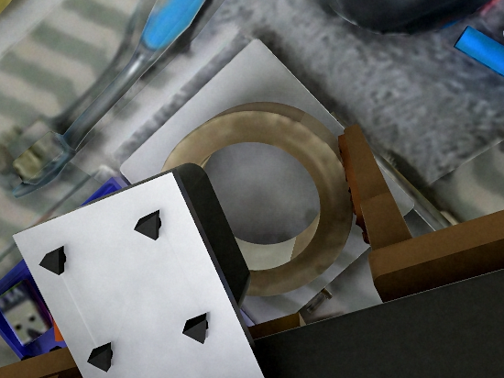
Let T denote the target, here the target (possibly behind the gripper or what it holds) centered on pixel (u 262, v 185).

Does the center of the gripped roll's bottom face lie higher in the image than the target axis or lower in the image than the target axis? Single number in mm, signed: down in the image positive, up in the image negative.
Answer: 0
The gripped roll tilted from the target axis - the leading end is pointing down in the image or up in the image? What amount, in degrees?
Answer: 14.7° up
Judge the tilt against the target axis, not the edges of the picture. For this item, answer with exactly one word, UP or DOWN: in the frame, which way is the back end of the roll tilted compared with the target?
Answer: DOWN
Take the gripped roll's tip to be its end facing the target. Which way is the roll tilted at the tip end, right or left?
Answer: Right
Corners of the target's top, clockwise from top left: (115, 168), (256, 34), (418, 204), (268, 339)
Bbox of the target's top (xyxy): [115, 34, 418, 339]
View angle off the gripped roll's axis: 18.2°
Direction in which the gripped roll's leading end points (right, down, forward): [0.22, -0.23, 0.95]
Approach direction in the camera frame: [0.12, 0.03, 0.99]
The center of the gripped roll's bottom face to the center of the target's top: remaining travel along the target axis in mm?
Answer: Unclear from nearly end-on: roughly 12 to 31 mm. A side view would help.
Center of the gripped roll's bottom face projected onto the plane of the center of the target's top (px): (263, 187)
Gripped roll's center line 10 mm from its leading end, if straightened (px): (259, 188)
